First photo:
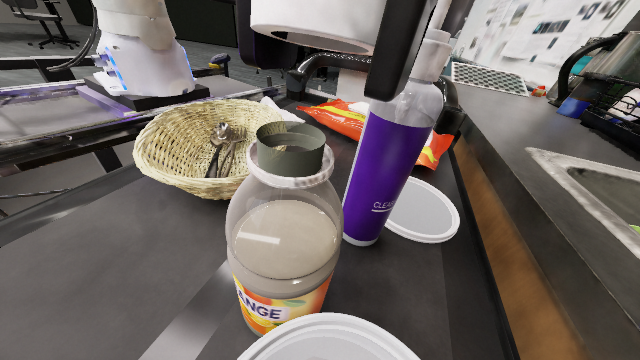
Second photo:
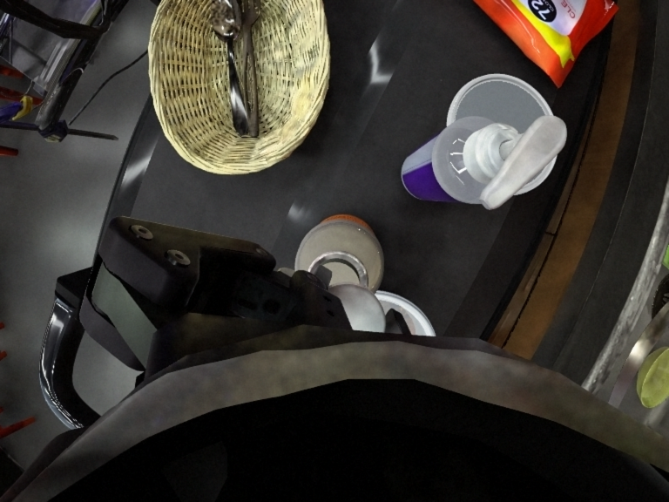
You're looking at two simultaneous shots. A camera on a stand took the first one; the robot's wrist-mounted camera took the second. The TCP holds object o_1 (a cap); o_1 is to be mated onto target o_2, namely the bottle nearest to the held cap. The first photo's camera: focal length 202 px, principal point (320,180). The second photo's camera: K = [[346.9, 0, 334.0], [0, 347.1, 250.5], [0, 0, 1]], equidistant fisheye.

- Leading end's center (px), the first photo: (320,43)
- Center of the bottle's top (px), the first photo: (292,151)
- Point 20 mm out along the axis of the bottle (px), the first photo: (295,100)
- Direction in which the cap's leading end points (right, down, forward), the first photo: [-0.16, 0.86, 0.48]
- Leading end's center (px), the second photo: (345,320)
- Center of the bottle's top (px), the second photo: (337,283)
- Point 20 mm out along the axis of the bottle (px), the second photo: (335,293)
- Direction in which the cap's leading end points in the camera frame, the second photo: [0.02, -0.01, 1.00]
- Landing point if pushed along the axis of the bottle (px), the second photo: (347,297)
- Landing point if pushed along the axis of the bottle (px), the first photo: (307,163)
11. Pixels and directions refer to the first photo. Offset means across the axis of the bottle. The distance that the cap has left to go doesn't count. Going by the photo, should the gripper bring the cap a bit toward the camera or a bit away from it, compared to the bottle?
A bit away from the camera, 7 mm.
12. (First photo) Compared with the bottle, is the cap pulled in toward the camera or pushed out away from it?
Pulled in
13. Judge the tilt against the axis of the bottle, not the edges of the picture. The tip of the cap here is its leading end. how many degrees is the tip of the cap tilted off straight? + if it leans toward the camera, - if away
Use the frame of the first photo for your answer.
+8.5°
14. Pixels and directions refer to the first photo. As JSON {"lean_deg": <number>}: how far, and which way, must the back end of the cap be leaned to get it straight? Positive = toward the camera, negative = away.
{"lean_deg": 8.5}
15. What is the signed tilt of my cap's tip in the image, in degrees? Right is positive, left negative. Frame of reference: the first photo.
-1.9°
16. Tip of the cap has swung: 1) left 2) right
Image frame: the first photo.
1
